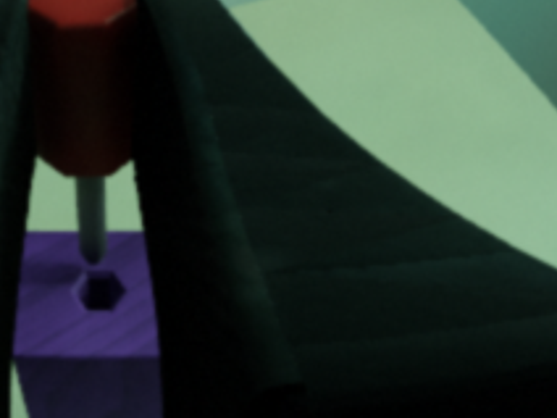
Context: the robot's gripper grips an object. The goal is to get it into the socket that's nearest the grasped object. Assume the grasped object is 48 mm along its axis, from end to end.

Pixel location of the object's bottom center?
(93, 260)

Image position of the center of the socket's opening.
(97, 291)

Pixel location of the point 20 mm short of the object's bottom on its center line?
(89, 167)

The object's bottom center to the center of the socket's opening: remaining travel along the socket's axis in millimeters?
1.9 mm

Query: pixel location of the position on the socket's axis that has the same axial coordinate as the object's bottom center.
(97, 284)

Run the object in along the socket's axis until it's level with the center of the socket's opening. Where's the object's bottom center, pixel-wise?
(94, 266)

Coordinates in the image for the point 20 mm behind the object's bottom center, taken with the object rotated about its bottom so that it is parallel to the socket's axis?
(89, 179)

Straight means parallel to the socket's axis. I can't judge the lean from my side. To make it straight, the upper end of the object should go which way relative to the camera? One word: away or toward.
toward

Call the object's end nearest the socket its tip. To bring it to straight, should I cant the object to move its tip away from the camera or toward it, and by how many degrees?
Tip away from the camera, 6°

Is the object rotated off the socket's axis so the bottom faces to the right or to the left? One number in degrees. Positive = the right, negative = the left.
0

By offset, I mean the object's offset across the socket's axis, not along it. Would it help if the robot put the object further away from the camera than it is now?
No

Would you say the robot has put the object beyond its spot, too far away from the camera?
Yes
